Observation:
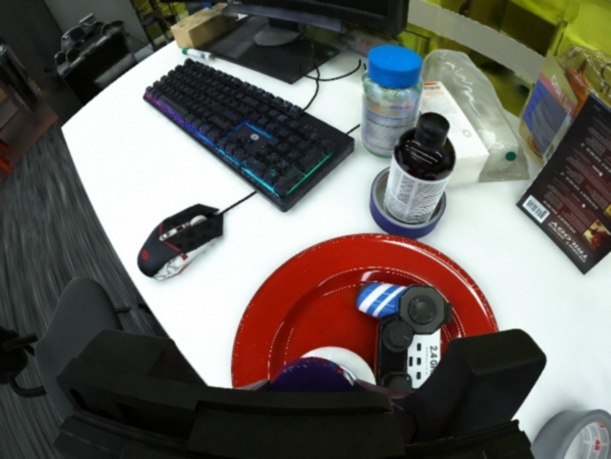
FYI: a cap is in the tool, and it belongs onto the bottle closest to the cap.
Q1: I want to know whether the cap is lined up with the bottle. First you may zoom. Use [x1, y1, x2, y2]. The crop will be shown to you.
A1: [230, 290, 390, 450]
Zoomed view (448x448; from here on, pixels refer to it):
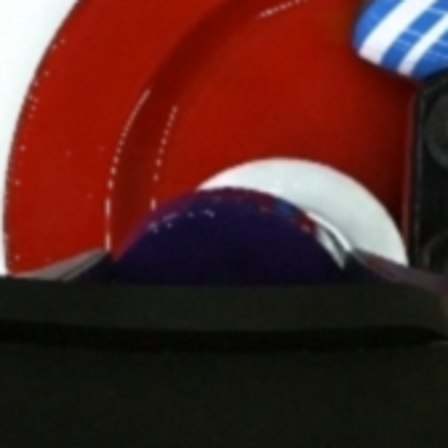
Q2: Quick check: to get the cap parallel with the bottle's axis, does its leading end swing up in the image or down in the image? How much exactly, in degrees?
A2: Can't tell exactly from this view: somewhere between 4 degrees up and 32 degrees down. I'd look again from closer, or from another side.
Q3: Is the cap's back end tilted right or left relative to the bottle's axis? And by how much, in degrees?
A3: Hard to tell from this view: somewhere between 3 degrees left and 33 degrees right. A closer look or another angle would help.
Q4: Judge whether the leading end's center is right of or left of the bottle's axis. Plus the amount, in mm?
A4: 9.3 mm left
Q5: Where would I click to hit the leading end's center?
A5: (226,296)
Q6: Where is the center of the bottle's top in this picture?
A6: (275,289)
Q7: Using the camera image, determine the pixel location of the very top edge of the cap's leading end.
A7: (226,186)
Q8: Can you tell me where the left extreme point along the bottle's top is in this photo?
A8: (183,289)
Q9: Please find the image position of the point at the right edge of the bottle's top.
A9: (369,285)
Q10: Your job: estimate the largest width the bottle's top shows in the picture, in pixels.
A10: 184
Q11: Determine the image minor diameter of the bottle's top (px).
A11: 174
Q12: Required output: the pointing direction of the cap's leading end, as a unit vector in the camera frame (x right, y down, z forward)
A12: [0.02, 0.18, 0.98]
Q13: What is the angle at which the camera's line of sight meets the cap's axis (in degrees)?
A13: 22
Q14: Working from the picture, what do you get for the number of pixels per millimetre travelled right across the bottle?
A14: 4.7
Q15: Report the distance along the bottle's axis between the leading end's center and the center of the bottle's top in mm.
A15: Can't tell exactly from nearly end-on: roughly 8 to 28 mm. A look from the side would settle it.
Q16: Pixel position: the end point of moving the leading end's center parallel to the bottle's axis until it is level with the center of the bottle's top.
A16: (232,291)
